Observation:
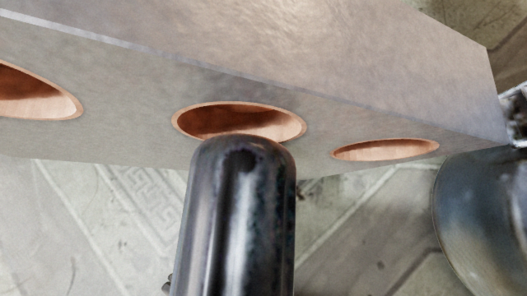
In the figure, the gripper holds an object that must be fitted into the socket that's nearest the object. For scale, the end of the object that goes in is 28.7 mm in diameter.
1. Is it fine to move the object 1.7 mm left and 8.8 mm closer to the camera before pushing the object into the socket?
No. Swing the object's tail end 3.8° right and 2.1° farther from the camera, pivoting on its leading end. Then make that move, and slide it straight in.

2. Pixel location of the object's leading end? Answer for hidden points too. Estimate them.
(246, 143)

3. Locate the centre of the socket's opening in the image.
(240, 129)

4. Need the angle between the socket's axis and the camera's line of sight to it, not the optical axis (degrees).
71.3°

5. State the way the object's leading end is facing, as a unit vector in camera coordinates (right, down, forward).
[0.08, -0.95, 0.29]

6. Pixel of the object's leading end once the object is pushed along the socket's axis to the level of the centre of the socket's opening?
(246, 139)

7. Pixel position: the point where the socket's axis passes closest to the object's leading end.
(240, 134)
